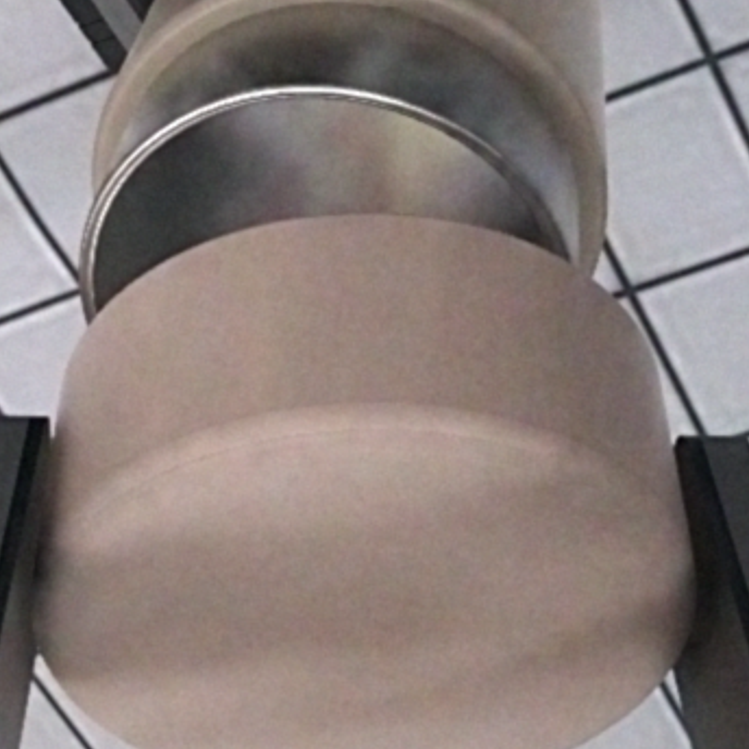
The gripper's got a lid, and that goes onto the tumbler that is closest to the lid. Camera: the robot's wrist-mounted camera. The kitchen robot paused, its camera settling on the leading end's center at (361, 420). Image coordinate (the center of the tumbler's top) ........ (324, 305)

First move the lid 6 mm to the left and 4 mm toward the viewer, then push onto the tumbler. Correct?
Not yet. Swing the lid's back end 8.8° to the left and 11.1° toward the viewer, pivoting on its leading end. Then make that move, and guide it straight on.
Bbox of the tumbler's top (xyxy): [76, 84, 577, 499]
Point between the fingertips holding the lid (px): (362, 501)
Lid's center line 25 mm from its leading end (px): (365, 632)
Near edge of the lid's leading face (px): (415, 210)
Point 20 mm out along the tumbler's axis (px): (299, 421)
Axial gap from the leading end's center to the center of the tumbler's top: 13 mm
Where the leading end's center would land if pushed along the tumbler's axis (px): (374, 344)
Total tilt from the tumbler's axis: 14.2°
